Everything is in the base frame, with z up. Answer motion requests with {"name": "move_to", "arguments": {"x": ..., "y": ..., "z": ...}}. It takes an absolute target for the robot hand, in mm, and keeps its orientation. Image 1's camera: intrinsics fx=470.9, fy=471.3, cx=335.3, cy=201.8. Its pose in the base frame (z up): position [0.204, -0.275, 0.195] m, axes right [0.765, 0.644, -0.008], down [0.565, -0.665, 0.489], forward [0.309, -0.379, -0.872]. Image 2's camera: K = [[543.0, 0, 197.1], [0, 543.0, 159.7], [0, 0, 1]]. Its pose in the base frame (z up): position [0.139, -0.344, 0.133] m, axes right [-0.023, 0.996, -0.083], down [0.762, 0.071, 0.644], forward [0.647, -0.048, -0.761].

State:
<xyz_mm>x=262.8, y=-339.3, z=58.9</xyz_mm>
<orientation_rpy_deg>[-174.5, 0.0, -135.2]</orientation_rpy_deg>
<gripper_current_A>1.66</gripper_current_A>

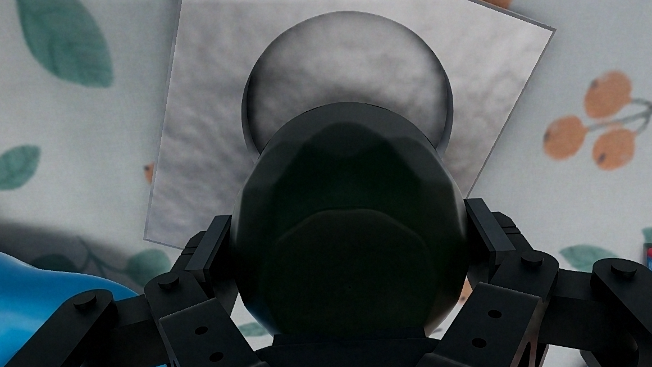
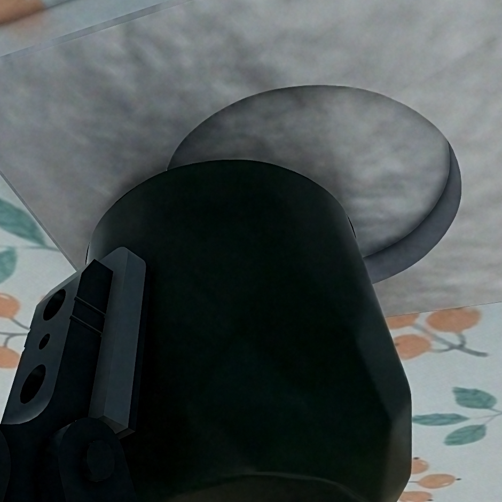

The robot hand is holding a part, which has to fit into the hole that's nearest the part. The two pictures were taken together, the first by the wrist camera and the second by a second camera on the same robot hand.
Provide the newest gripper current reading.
1.66 A
